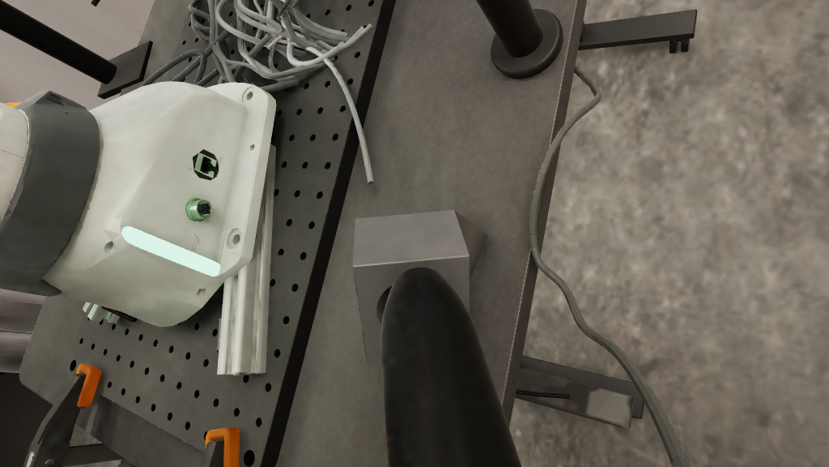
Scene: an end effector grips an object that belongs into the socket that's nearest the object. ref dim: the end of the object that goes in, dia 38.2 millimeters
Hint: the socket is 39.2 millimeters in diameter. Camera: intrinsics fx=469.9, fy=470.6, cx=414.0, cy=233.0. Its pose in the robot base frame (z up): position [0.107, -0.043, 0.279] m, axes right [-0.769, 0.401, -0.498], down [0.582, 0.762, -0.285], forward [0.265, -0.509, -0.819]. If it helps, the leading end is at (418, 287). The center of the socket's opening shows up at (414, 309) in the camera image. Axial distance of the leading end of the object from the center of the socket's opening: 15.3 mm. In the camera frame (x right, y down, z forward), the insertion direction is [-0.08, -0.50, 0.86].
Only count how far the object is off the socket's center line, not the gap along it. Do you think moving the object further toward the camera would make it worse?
Yes
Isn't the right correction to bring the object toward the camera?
No
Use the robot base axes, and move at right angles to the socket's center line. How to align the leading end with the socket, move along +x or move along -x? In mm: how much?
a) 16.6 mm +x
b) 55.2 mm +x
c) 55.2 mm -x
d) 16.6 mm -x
a
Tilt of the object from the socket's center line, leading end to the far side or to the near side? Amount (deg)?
2° to the near side
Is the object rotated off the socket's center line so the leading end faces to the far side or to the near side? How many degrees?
2° to the near side
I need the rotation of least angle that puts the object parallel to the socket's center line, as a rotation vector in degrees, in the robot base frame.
[2, 0, 0]
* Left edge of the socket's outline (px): (376, 314)
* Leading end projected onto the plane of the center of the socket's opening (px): (415, 268)
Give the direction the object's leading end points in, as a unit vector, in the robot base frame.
[0.01, -0.87, -0.49]
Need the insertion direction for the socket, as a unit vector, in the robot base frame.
[0.00, -0.85, -0.53]
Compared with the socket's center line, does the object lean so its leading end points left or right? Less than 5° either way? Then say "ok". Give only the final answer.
ok
